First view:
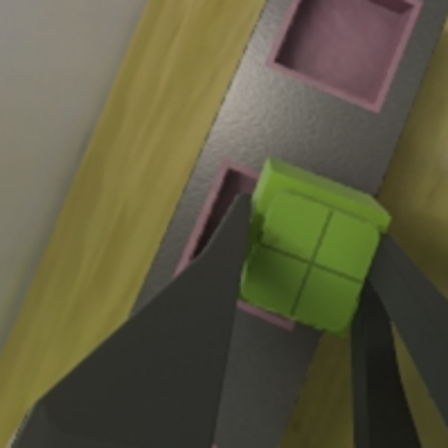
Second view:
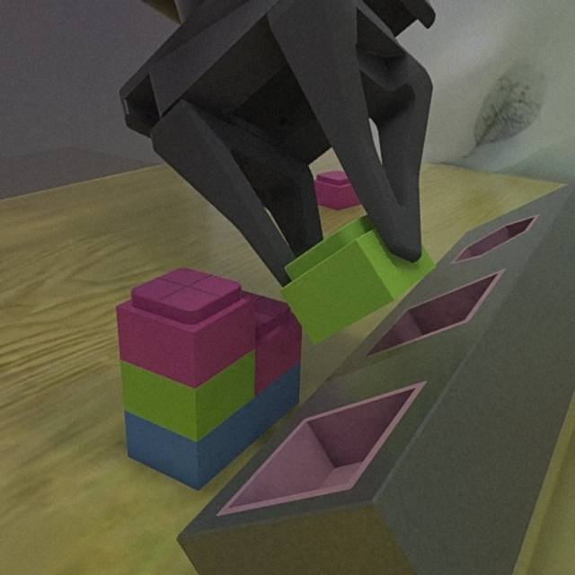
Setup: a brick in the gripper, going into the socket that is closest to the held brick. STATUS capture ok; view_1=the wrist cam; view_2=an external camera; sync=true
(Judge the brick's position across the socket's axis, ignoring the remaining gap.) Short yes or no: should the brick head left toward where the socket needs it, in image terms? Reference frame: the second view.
No
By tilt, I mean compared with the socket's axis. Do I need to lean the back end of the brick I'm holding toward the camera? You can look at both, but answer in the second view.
Yes.
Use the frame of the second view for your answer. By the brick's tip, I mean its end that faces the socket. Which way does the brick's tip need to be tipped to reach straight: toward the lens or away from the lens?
Away from the lens, by 6°.
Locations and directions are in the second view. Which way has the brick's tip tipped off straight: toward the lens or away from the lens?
Toward the lens, by 6°.
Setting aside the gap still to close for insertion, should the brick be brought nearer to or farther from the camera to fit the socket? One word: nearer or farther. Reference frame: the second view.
farther
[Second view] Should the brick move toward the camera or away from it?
away
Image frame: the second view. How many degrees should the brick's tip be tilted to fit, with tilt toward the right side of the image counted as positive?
-2°
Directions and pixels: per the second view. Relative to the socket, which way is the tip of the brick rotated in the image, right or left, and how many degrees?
Right, 2 degrees
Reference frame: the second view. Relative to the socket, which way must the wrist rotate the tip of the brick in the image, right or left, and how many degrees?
Left, 2 degrees
